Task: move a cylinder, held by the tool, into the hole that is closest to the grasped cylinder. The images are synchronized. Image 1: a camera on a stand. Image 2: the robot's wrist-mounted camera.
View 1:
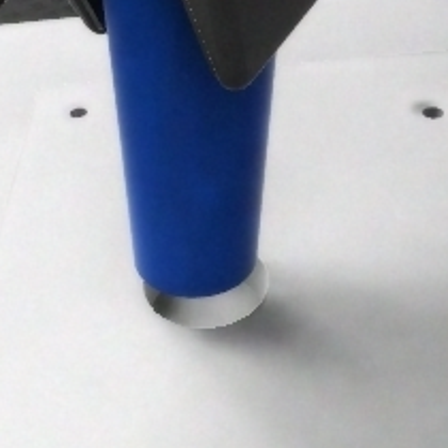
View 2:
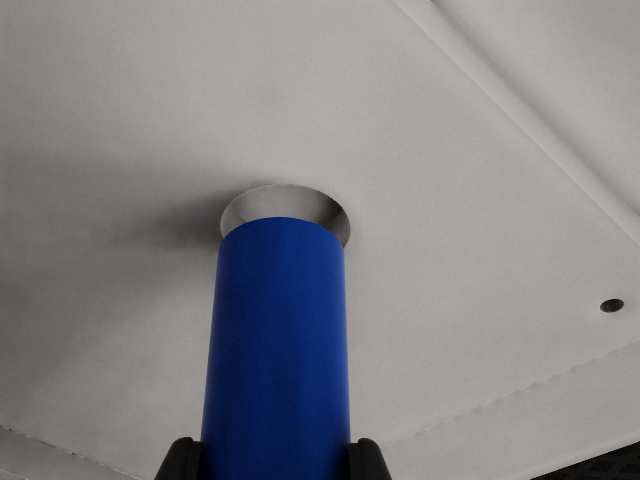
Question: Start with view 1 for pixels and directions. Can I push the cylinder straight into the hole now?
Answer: No. Swing the cylinder's back end 3 degrees to the near side, pivoting on its leading end. Shift the cylinder 1.3 mm right and 1.5 mm to the far side. Then push it straight in.
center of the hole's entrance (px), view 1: (205, 280)
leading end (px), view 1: (194, 257)
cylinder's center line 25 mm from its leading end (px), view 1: (192, 57)
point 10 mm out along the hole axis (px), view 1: (203, 223)
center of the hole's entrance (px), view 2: (285, 230)
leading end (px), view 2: (281, 254)
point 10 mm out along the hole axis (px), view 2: (282, 290)
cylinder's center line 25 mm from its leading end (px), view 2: (275, 442)
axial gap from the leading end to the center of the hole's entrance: 5.8 mm
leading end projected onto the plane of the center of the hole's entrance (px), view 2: (283, 220)
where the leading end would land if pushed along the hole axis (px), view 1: (196, 288)
